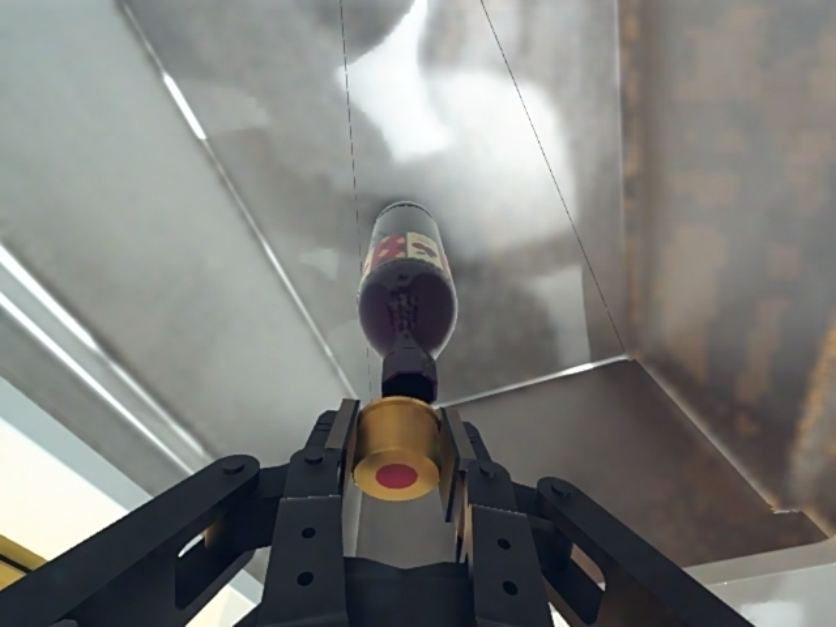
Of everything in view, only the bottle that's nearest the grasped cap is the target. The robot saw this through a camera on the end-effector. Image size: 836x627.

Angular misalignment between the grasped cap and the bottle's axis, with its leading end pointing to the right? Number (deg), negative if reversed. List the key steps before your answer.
Leading end at (398, 427)
10 mm back along its center line: (397, 450)
If it were straight, that would be at (397, 450)
The difference has a component of 0.4 px to the left
At about 2.83 px/mm, that's 0.4 / 2.83 = 0.1 mm
Its tail end leans asin(0.1 / 10) = 1° that way, so its leading end points to the right
So: 1

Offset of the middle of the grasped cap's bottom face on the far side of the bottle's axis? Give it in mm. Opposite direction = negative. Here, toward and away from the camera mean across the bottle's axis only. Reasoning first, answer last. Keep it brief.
Leading end at (398, 427), bottle at (409, 392)
Gap along the axis ≈ 22.3 mm
Pushed straight on, it lands at (398, 387)
Its miss has a component of 5.0 px nearer to the camera
Scale that way ≈ 1.72 px/mm
Offset = 5.0 / 1.72 = 2.9 mm
So: -2.9
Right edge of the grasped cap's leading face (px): (441, 427)
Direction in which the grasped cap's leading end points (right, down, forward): [-0.02, -0.53, 0.85]
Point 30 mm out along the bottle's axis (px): (410, 449)
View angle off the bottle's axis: 43°
